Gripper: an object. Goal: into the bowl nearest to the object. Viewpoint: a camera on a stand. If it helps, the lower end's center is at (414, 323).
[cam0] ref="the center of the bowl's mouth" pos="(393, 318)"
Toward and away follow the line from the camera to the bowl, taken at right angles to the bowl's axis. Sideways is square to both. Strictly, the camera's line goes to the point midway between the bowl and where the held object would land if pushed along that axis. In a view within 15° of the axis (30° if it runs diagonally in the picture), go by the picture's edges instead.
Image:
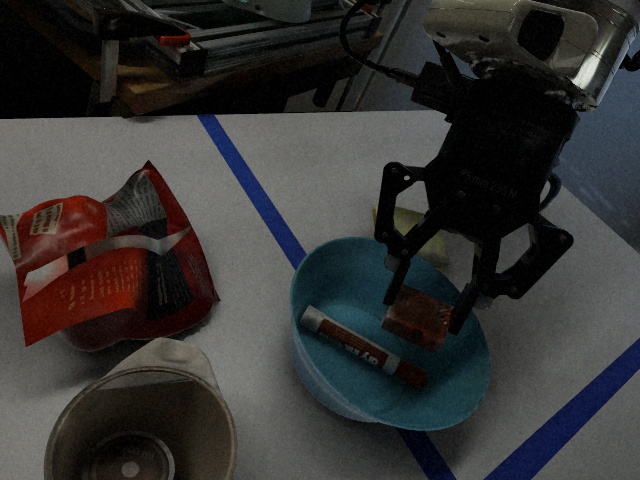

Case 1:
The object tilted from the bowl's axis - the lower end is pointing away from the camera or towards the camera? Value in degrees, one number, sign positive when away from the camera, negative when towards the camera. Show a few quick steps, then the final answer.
If it were straight, the object would be seen about 47° from end-on
It's seen about 48° from end-on
Its back end leans 48 - 47 = 1° away from the camera, so its lower end points towards the camera
So: -1
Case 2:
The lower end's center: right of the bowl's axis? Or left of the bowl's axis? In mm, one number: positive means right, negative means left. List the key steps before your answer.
Lower end at (414, 323), bowl at (393, 318)
Gap along the axis ≈ 6.3 mm
Pushed straight in, it lands at (410, 327)
Its miss has a component of 18.3 px right
Scale that way ≈ 1.28 px/mm
Offset = 18.3 / 1.28 = 14.3 mm
So: 14.3
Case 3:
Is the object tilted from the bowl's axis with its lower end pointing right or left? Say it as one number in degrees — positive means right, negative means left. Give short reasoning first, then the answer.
Lower end at (414, 323)
10 mm back along its center line: (419, 315)
If it were straight, that would be at (420, 316)
The difference has a component of 1.4 px left
At about 1.33 px/mm, that's 1.4 / 1.33 = 1.1 mm
Its back end leans asin(1.1 / 10) = 6° that way, so its lower end points right
So: 6
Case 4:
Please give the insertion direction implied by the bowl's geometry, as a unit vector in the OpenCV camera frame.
[-0.36, 0.66, 0.67]
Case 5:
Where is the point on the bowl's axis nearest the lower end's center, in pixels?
(397, 314)
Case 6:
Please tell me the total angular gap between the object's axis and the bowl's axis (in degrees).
6°
